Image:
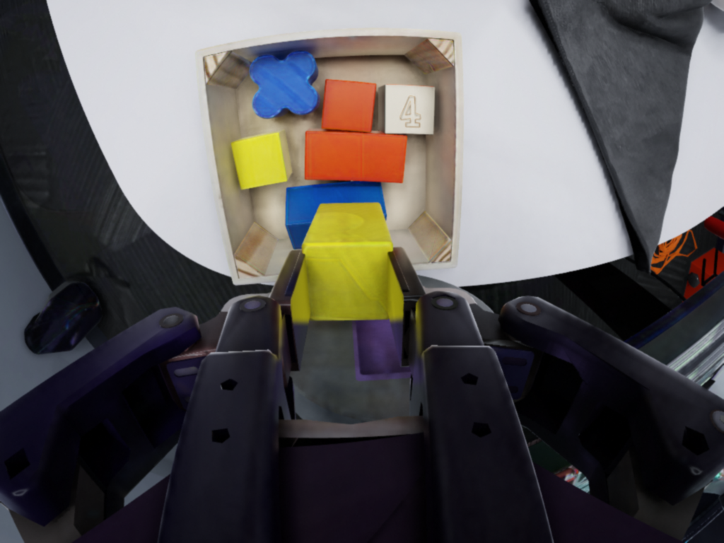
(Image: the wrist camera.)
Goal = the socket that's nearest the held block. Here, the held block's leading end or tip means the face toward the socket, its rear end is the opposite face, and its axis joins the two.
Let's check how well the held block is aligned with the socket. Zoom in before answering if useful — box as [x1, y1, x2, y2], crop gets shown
[180, 170, 500, 490]
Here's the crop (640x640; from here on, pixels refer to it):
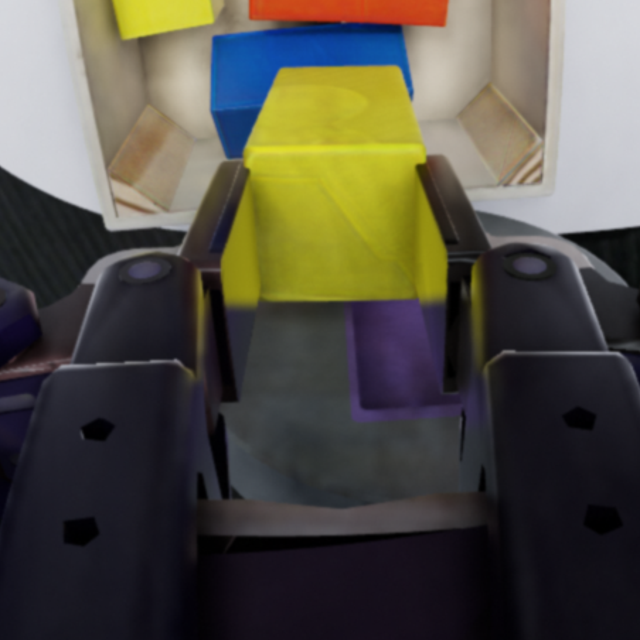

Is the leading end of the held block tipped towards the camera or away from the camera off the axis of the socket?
Towards

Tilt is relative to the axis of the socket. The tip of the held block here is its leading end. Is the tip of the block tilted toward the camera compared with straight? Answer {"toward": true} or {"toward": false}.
{"toward": true}

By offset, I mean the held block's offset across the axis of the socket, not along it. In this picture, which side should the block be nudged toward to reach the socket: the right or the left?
It should be nudged toward the right.

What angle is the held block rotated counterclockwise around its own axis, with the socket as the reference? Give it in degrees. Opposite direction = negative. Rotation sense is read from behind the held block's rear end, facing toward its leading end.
-3

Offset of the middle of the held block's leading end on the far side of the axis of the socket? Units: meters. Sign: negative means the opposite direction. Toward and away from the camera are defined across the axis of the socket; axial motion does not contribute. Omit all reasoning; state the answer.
-0.005

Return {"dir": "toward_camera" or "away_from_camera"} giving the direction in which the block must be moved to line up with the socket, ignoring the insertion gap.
{"dir": "away_from_camera"}
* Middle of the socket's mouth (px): x=422, y=313
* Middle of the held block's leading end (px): x=340, y=230
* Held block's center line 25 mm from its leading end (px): x=338, y=116
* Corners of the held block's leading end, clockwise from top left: x=284, y=179, x=399, y=177, x=421, y=303, x=255, y=304
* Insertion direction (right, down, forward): [0.01, 0.89, 0.46]
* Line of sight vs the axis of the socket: 53°
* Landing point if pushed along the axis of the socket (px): x=343, y=326
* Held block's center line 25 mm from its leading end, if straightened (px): x=337, y=119
